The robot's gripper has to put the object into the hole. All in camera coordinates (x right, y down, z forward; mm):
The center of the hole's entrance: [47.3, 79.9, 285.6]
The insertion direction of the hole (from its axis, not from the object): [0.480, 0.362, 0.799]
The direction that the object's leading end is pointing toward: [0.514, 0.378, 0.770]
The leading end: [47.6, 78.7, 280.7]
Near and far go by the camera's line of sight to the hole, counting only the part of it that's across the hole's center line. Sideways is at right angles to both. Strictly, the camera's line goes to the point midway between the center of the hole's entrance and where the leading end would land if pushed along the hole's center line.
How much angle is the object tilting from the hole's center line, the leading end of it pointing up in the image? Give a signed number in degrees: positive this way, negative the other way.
0

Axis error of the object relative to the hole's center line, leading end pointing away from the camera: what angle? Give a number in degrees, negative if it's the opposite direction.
-3

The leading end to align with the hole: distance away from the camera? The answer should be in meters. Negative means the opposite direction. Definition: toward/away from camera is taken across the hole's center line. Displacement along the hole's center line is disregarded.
0.0028
